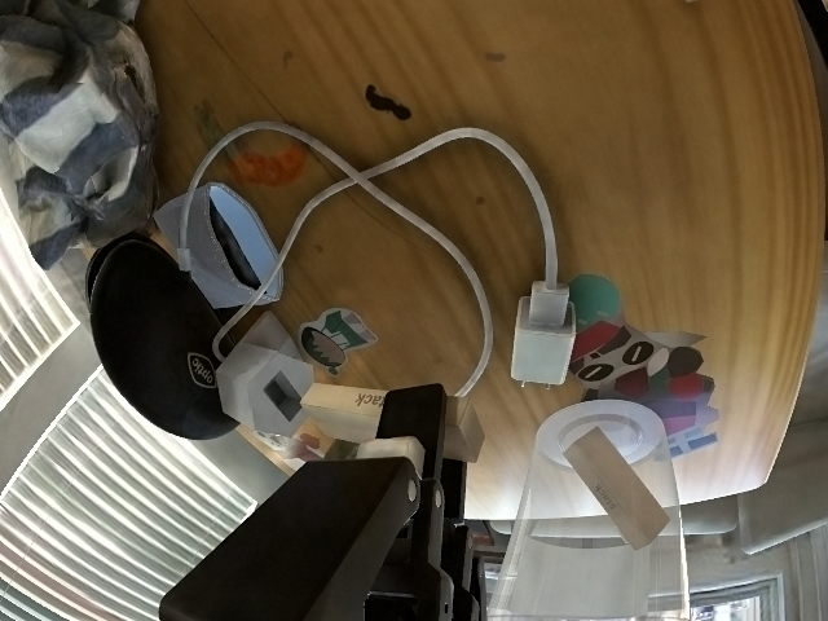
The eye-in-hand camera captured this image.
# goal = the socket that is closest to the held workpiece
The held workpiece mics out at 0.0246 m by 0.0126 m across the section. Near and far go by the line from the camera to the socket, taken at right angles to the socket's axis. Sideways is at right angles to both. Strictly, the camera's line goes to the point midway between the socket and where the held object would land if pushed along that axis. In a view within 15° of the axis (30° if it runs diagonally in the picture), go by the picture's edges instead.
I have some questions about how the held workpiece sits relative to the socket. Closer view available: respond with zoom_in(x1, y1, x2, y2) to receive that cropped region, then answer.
zoom_in(170, 230, 460, 520)
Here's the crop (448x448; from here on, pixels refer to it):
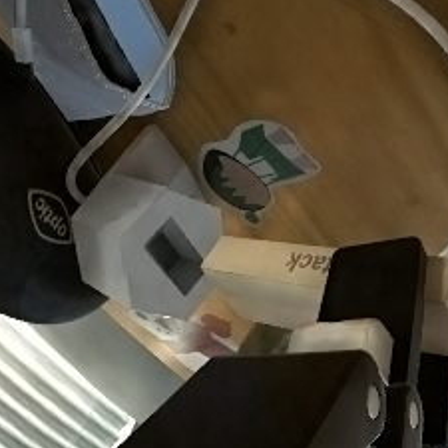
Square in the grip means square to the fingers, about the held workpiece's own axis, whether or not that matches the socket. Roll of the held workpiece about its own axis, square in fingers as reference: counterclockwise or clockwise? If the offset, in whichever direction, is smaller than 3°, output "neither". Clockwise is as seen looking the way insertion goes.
neither
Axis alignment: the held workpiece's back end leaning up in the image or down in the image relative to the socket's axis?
up
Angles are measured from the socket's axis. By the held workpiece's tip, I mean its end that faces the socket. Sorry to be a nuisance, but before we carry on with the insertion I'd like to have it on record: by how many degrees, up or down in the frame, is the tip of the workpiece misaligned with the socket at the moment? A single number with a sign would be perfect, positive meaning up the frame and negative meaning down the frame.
-7°
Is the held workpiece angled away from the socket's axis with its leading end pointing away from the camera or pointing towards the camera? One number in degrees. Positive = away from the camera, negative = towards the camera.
-2
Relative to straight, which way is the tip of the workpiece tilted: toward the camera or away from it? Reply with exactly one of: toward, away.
toward
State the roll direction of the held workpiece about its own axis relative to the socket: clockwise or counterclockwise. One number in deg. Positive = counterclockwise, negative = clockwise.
0
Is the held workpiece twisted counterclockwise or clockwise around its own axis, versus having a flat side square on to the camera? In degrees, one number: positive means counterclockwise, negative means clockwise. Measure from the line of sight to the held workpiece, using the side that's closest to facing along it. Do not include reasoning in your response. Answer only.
-33
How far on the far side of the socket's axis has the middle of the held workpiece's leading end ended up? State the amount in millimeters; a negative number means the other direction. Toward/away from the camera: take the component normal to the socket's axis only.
-2.0
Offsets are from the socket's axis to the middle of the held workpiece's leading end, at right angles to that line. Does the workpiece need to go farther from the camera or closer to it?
Farther from the camera, by 2.0 mm.
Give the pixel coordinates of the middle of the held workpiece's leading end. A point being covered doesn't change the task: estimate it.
(231, 277)
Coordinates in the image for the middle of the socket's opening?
(177, 257)
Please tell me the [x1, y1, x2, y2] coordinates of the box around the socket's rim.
[143, 215, 209, 297]
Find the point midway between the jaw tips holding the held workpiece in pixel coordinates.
(400, 288)
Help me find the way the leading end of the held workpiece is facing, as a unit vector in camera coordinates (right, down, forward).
[-0.86, 0.04, 0.52]
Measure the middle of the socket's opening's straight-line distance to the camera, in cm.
20.5 cm
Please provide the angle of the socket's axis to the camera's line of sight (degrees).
37
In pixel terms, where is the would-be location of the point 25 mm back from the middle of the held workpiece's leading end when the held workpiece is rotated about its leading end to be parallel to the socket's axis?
(290, 299)
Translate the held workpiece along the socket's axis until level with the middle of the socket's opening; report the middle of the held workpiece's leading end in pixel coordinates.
(173, 255)
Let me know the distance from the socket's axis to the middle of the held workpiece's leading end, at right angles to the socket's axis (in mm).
2.0
